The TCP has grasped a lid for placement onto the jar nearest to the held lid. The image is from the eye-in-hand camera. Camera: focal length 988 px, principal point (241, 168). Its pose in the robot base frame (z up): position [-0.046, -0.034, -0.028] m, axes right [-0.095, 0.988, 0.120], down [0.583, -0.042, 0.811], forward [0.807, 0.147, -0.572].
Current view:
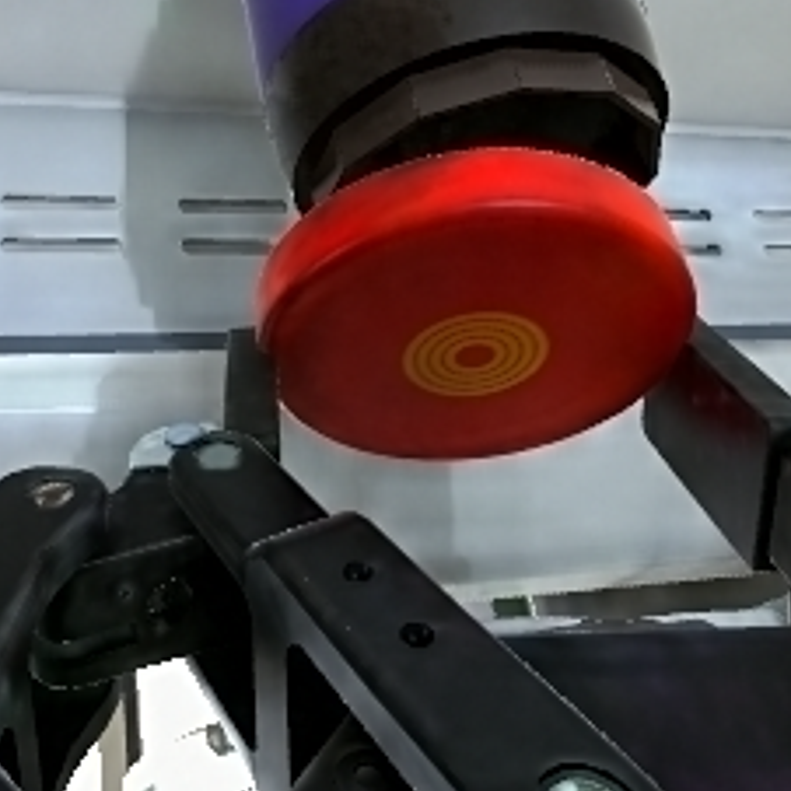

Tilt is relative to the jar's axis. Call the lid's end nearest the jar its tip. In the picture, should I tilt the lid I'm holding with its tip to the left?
Yes
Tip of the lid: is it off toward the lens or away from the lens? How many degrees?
Away from the lens, 12°
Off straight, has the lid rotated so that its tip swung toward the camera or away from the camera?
Away from the camera
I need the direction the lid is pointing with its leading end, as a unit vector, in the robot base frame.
[0.17, 0.12, -0.98]
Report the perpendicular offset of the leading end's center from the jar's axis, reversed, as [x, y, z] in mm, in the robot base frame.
[-0.5, 9.1, 0.0]
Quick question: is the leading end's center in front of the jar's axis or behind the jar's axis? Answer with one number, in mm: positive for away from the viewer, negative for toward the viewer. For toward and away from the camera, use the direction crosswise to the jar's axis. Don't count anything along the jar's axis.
-3.3
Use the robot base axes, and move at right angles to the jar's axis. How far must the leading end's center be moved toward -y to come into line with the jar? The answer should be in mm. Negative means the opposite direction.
-9.1
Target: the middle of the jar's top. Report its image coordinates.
(489, 199)
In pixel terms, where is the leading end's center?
(461, 296)
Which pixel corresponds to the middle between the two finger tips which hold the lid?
(449, 364)
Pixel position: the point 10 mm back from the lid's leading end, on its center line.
(473, 350)
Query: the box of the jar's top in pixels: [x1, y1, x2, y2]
[320, 88, 663, 282]
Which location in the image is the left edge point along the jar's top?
(324, 244)
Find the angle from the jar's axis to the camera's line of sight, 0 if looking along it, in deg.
60 degrees
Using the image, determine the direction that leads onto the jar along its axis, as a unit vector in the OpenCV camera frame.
[-0.12, -0.81, 0.57]
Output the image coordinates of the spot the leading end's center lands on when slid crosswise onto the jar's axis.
(518, 291)
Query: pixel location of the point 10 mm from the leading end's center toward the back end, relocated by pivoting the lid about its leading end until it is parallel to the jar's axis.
(478, 356)
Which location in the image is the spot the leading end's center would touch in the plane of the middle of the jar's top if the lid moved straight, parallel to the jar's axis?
(435, 203)
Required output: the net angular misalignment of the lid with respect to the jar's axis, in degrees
12 degrees
